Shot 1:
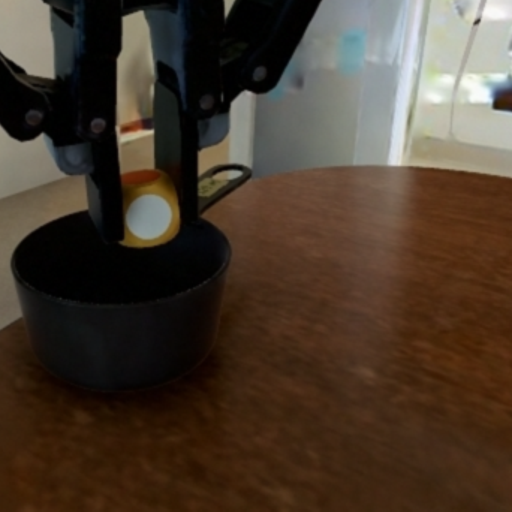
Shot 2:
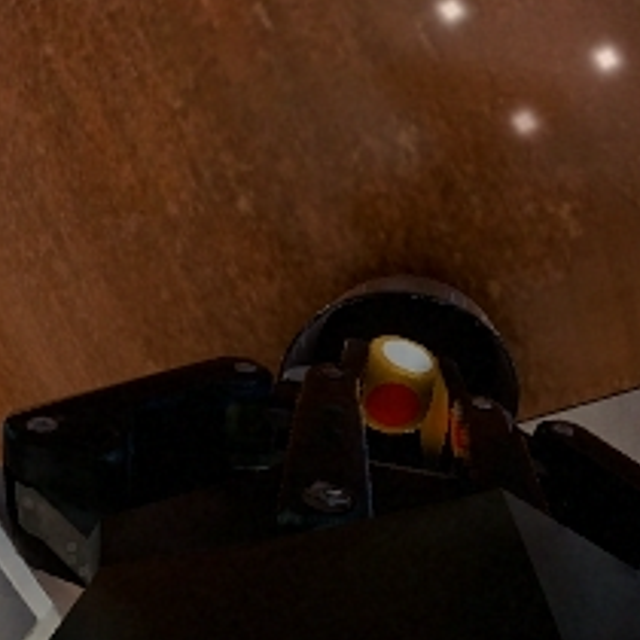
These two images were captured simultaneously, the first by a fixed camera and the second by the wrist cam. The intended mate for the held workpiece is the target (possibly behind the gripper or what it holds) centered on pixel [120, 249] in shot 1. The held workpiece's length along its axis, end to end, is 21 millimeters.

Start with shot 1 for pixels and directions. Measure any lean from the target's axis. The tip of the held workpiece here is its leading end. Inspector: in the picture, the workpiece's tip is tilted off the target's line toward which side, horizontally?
Right
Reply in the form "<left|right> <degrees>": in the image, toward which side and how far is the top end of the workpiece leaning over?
left 6
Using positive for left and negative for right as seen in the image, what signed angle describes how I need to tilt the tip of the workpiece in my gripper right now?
6°
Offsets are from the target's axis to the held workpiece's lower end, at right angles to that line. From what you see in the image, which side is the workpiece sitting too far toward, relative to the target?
The right
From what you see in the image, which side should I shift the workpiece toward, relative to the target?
The left
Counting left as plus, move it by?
10 mm
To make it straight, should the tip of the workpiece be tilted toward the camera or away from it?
The tip should be tilted 3° away from the camera.
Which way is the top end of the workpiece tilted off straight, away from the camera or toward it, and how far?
Away from the camera, 3 degrees
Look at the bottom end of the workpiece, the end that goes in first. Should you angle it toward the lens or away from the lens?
away
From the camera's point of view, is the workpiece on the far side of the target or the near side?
The near side
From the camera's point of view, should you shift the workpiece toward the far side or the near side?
The far side
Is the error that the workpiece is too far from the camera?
No
